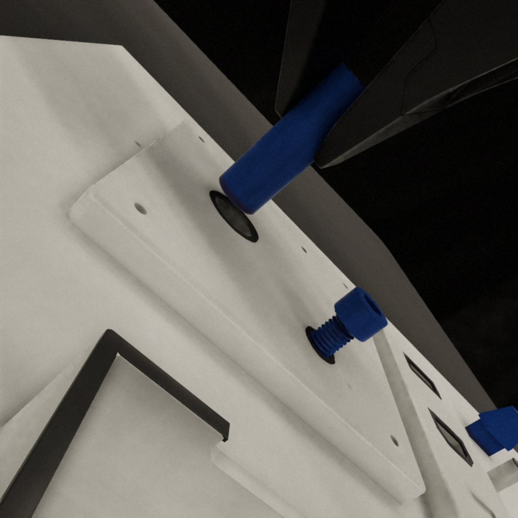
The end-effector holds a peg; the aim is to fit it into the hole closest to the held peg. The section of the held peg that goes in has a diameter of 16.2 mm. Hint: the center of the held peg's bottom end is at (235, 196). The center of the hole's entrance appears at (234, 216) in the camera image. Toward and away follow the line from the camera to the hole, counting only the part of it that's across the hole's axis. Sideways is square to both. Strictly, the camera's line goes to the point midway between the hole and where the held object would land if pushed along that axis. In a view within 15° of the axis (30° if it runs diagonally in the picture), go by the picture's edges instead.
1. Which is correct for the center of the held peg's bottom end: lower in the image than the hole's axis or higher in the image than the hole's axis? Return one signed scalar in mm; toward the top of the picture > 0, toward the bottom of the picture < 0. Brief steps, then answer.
Leading end at (235, 196), hole at (234, 216)
Gap along the axis ≈ 4.2 mm
Pushed straight in, it lands at (226, 204)
Its miss has a component of 13.5 px toward the top of the picture
Scale that way ≈ 3.1 px/mm
Offset = 13.5 / 3.1 = 4.4 mm
Answer: 4.4

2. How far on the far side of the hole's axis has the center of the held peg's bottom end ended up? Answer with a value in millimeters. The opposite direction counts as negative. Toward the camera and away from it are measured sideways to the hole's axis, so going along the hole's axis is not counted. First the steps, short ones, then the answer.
Leading end at (235, 196), hole at (234, 216)
Gap along the axis ≈ 4.2 mm
Pushed straight in, it lands at (226, 204)
Its miss has a component of 1.9 px further from the camera
Scale that way ≈ 0.85 px/mm
Offset = 1.9 / 0.85 = 2.2 mm
Answer: 2.2

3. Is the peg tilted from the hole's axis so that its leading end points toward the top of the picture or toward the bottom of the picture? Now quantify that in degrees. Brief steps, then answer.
Leading end at (235, 196)
30 mm back along its center line: (306, 132)
If it were straight, that would be at (305, 130)
The difference has a component of 2.3 px toward the bottom of the picture
At about 3.34 px/mm, that's 2.3 / 3.34 = 0.7 mm
Its tail end leans asin(0.7 / 30) = 1° that way, so its leading end points toward the top of the picture
Answer: 1° up

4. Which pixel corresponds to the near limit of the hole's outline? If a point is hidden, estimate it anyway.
(229, 221)

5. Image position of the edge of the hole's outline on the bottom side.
(252, 235)

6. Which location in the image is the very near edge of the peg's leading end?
(230, 201)

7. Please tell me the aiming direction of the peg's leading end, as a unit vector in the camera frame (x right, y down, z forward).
[-0.73, 0.60, 0.33]

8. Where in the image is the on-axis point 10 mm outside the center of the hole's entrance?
(256, 195)

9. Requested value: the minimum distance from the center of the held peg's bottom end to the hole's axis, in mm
4.9
